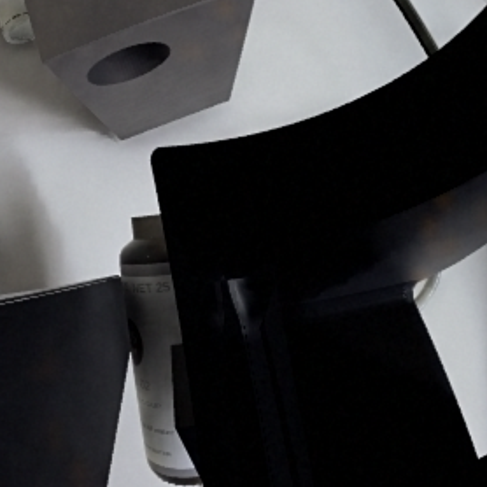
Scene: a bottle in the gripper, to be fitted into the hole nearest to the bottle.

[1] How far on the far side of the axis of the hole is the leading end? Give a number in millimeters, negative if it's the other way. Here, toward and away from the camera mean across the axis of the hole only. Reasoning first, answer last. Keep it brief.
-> Leading end at (163, 213), hole at (129, 65)
Gap along the axis ≈ 42.7 mm
Pushed straight in, it lands at (107, 60)
Its miss has a component of 11.7 px closer to the camera
Scale that way ≈ 1.35 px/mm
Offset = 11.7 / 1.35 = 8.7 mm
=> -8.7
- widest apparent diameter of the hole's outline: 89 px
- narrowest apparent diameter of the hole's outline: 32 px
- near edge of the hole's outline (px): (123, 48)
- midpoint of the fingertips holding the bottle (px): (167, 284)
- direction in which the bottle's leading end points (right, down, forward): [-0.11, -0.99, 0.11]
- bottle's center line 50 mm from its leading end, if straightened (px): (230, 394)
